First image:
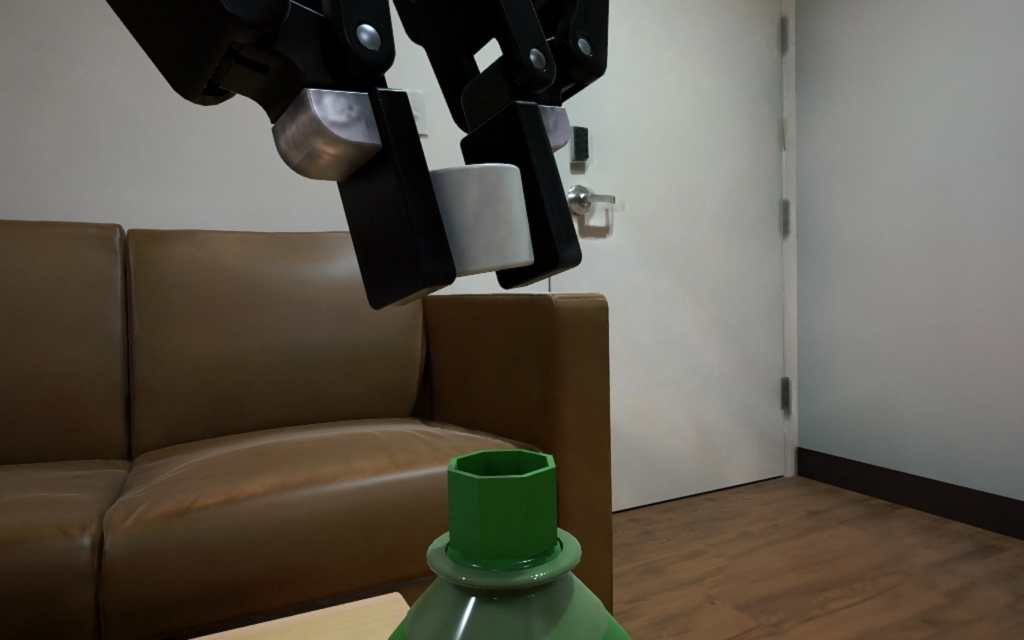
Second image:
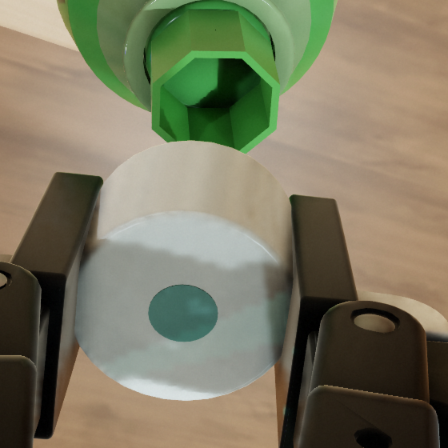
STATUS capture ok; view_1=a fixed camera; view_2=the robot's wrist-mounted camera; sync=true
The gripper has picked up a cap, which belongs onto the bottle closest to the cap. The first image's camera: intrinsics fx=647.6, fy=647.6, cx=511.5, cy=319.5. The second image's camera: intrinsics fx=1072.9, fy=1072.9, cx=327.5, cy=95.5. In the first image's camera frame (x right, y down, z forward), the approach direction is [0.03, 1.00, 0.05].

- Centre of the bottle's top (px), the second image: [215, 107]
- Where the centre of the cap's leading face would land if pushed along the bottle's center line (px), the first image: [471, 465]
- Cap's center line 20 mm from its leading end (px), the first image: [449, 181]
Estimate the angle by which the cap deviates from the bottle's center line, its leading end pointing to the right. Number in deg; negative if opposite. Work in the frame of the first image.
8
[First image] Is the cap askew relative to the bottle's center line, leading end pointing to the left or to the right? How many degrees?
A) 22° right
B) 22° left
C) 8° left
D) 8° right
D
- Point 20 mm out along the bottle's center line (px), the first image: [499, 371]
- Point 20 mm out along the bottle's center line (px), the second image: [223, 168]
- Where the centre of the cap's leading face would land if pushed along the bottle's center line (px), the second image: [183, 91]
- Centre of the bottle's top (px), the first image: [501, 462]
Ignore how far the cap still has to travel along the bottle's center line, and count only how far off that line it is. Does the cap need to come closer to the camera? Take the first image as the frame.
No.
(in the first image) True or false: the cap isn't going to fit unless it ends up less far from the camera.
False
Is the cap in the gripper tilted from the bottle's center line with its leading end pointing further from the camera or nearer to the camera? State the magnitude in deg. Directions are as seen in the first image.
Further, 1°
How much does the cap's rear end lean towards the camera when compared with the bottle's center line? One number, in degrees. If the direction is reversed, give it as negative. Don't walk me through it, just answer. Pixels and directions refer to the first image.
1
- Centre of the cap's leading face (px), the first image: [465, 275]
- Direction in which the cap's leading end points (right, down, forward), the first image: [0.16, 0.98, 0.07]
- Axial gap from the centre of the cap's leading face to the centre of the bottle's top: 41 mm
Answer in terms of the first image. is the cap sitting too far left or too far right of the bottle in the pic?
too far left
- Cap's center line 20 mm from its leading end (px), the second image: [183, 310]
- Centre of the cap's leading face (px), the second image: [194, 228]
